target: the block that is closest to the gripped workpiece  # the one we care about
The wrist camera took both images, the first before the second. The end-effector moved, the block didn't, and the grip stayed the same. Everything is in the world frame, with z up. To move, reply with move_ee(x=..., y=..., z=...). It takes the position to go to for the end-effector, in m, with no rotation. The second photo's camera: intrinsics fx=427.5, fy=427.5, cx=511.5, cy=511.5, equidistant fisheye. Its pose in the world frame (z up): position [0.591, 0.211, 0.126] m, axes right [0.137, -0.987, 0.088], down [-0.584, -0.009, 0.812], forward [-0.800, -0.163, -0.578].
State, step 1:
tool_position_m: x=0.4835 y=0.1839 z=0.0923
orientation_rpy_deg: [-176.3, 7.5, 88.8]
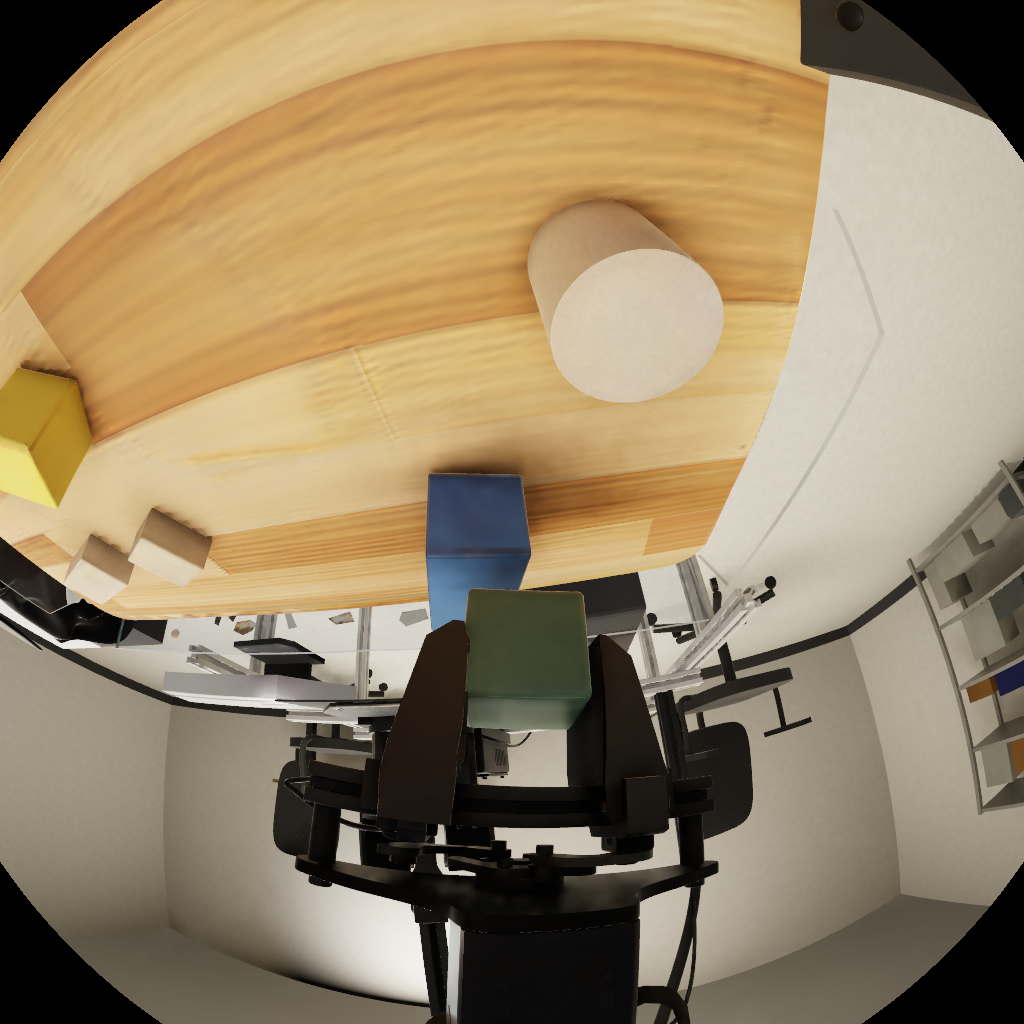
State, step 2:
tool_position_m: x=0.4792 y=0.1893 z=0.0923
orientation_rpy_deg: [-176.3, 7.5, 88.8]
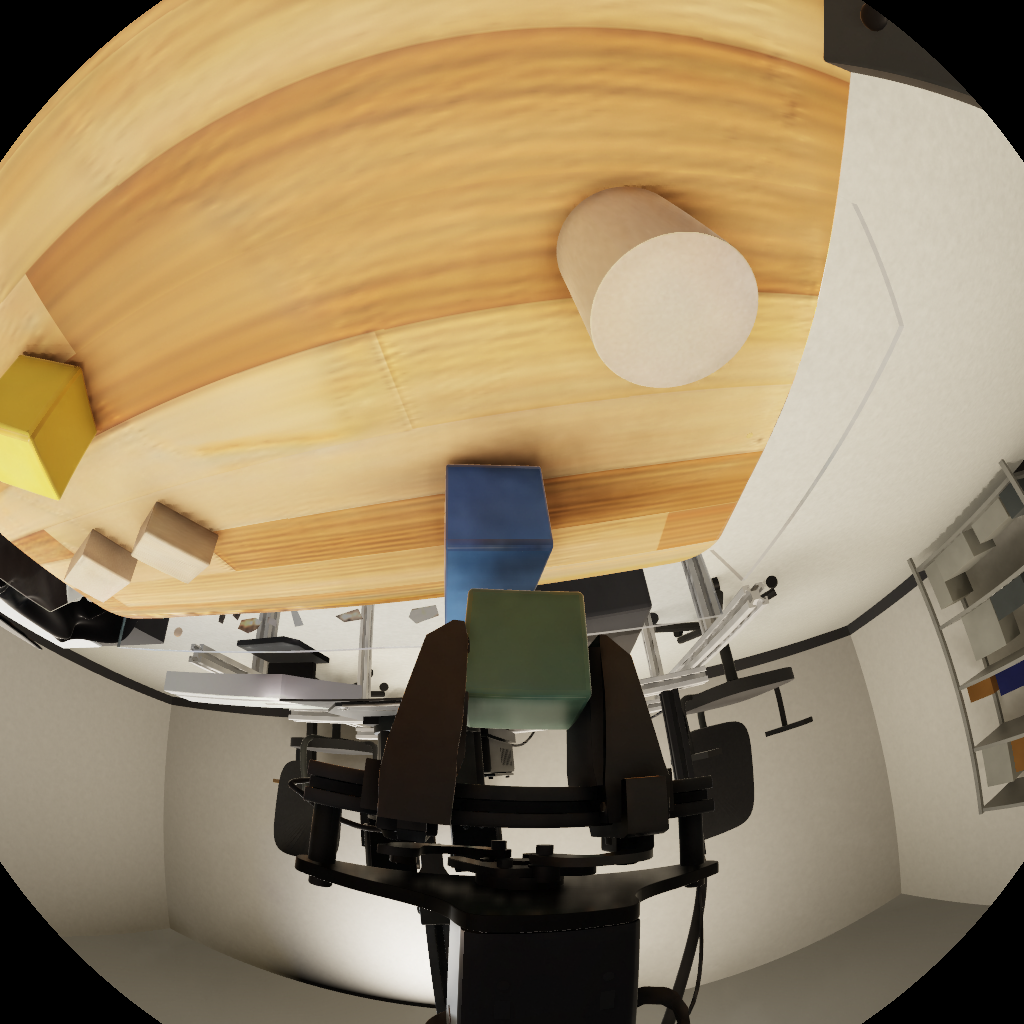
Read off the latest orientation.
[-176.3, 7.5, 88.8]

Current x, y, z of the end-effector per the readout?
x=0.4792 y=0.1893 z=0.0923

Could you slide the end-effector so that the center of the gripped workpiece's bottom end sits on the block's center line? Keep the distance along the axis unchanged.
move_ee(x=0.4682, y=0.1971, z=0.0923)

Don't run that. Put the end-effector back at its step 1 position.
move_ee(x=0.4835, y=0.1839, z=0.0923)
